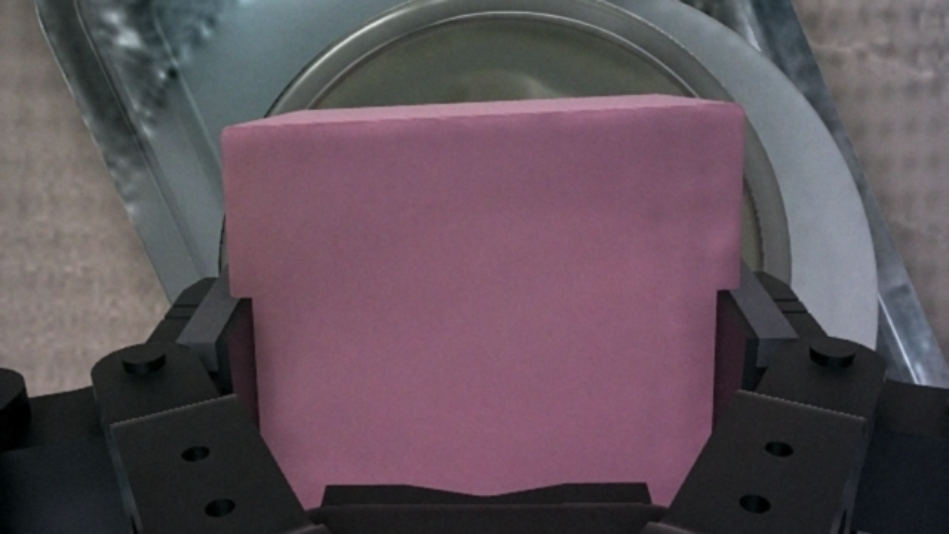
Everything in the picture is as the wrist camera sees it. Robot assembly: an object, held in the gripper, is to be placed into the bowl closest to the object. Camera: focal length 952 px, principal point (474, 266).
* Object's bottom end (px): (480, 282)
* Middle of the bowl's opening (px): (511, 273)
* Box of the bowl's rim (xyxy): [245, 8, 767, 533]
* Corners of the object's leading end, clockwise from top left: (288, 102), (664, 93), (658, 447), (310, 455)
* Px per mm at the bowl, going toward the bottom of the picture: 4.2
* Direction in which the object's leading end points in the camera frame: [0.00, -0.20, 0.98]
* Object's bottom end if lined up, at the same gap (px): (530, 281)
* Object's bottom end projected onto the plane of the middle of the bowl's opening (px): (468, 273)
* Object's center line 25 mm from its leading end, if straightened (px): (491, 290)

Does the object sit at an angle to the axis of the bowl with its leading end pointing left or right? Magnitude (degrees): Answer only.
4 degrees right

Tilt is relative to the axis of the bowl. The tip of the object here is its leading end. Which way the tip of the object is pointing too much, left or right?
It points too much to the right.

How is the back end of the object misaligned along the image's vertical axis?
Tilted down

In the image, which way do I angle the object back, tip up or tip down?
Tip down
